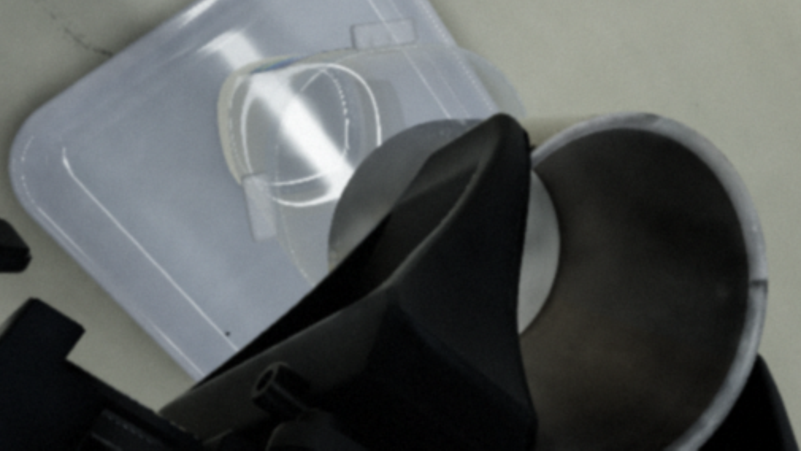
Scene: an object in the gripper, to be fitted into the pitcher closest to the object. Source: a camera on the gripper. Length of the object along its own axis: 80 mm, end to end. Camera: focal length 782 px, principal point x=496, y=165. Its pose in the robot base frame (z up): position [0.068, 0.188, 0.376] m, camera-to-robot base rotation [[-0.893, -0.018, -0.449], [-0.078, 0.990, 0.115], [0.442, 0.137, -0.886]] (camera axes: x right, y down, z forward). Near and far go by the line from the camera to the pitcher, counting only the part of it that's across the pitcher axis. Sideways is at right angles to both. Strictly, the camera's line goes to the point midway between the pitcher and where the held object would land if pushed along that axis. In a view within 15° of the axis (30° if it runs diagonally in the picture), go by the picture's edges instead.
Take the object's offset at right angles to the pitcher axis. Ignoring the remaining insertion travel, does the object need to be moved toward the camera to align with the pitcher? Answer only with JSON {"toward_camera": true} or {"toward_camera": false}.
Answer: {"toward_camera": true}
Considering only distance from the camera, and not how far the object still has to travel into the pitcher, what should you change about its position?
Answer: Move it closer to the camera
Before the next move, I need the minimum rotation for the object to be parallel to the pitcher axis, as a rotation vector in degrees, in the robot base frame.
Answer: [-6, 1, 0]
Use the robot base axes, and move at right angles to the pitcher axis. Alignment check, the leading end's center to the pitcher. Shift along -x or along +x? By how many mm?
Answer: +x, 7.2 mm
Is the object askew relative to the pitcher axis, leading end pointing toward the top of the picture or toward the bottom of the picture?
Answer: Down
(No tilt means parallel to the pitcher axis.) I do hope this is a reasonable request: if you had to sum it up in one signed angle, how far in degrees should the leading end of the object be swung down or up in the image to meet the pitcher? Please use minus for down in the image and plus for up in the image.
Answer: +6°
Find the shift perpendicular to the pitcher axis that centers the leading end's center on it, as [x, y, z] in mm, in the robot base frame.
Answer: [7.2, -16.6, 0.0]
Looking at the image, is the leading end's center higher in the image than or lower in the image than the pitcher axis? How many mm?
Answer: Lower, 11.8 mm
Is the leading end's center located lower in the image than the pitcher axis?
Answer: Yes
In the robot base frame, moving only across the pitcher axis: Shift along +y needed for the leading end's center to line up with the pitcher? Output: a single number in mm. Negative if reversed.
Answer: -16.6
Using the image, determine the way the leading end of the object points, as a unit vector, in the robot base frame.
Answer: [0.02, 0.10, -0.99]
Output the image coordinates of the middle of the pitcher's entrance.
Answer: x=417, y=180
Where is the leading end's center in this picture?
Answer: x=451, y=246
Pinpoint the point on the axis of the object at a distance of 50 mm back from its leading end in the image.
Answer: x=546, y=275
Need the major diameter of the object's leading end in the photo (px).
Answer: 256 px
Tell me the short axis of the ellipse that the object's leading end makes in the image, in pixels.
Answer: 229 px
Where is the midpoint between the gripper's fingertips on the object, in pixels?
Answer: x=610, y=266
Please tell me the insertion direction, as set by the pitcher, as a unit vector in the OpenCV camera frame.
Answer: [-0.44, -0.14, 0.89]
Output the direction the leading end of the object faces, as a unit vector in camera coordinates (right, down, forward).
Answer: [-0.47, -0.04, 0.88]
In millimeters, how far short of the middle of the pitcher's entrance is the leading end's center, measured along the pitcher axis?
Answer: 10.5 mm
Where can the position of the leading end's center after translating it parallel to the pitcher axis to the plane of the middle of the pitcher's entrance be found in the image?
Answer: x=437, y=237
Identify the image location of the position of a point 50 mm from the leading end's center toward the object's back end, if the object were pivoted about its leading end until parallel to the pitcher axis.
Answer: x=541, y=298
